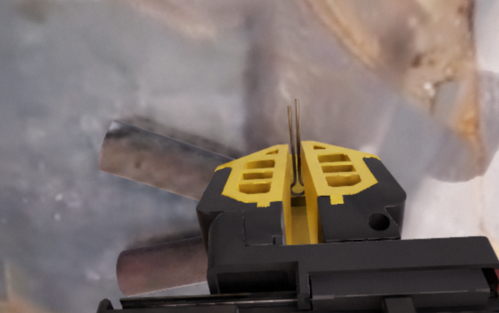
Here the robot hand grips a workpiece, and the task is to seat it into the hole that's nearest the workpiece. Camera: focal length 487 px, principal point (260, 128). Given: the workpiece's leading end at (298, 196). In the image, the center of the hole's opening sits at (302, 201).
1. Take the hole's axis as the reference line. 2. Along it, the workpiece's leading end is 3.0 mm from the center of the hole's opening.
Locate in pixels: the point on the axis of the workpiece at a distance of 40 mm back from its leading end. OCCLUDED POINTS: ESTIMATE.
(293, 119)
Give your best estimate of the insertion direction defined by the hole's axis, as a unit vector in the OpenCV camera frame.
[0.09, 0.75, 0.66]
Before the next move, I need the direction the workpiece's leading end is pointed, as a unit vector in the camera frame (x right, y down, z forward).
[0.09, 0.84, 0.54]
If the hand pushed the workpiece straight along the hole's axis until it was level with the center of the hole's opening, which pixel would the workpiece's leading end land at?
(298, 200)
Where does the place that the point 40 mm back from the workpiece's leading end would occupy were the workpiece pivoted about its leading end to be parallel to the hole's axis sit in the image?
(294, 128)
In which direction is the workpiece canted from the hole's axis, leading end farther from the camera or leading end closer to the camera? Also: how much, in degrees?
closer, 9°
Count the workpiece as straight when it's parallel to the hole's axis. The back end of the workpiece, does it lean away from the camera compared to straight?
Yes
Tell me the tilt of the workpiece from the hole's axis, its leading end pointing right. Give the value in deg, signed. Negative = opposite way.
0
